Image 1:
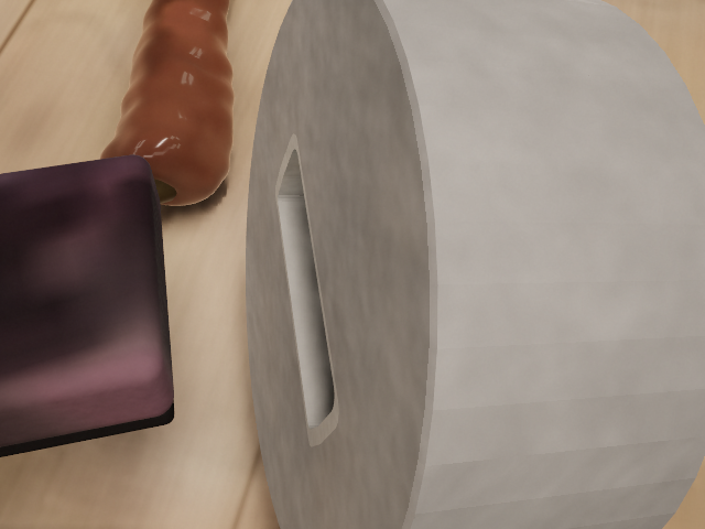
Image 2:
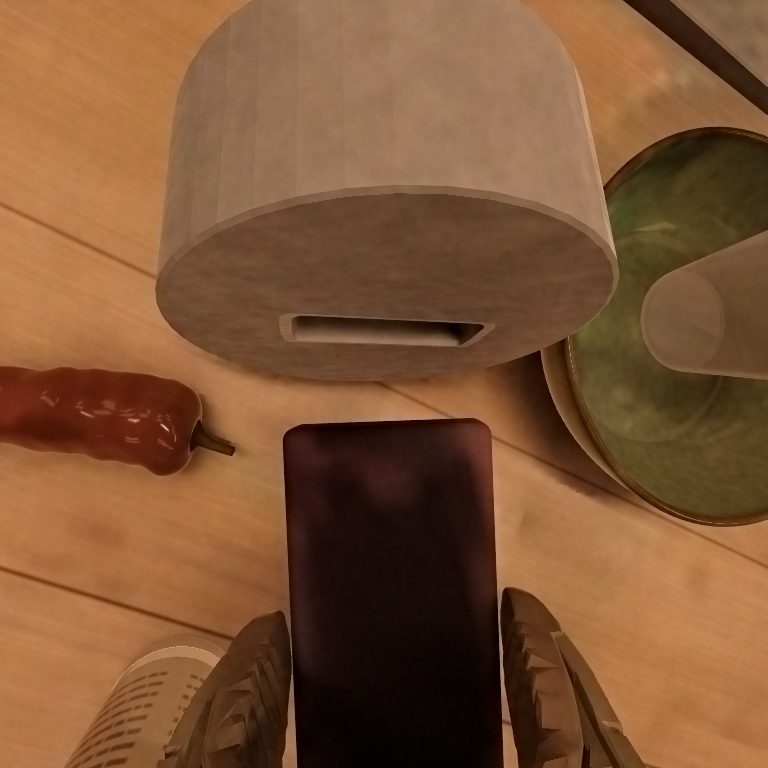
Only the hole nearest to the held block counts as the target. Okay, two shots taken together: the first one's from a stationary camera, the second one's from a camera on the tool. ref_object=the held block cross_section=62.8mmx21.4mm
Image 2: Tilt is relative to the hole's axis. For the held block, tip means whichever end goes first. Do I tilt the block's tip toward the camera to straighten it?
No.
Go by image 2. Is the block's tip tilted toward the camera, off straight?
Yes.
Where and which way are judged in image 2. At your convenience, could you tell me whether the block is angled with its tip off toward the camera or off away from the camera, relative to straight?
Toward
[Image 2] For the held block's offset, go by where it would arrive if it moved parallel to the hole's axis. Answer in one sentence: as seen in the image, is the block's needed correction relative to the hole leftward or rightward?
Its needed correction is rightward.
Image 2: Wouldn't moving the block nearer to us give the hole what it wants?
No
